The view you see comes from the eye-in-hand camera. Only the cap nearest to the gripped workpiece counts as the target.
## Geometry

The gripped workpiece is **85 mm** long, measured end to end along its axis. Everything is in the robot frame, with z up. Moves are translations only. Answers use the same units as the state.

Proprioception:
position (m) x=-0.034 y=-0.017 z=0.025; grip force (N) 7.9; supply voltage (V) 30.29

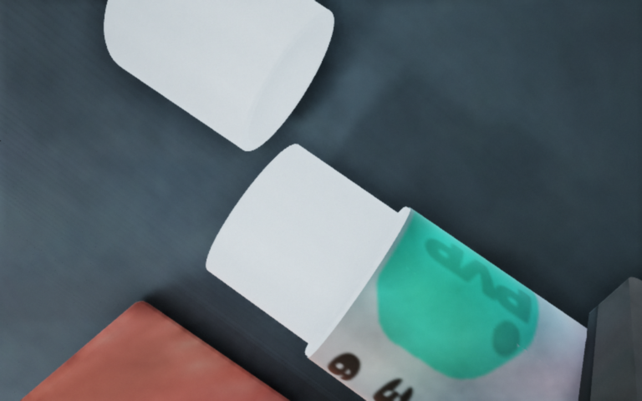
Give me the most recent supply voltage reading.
30.29 V
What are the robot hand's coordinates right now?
x=-0.034 y=-0.017 z=0.025
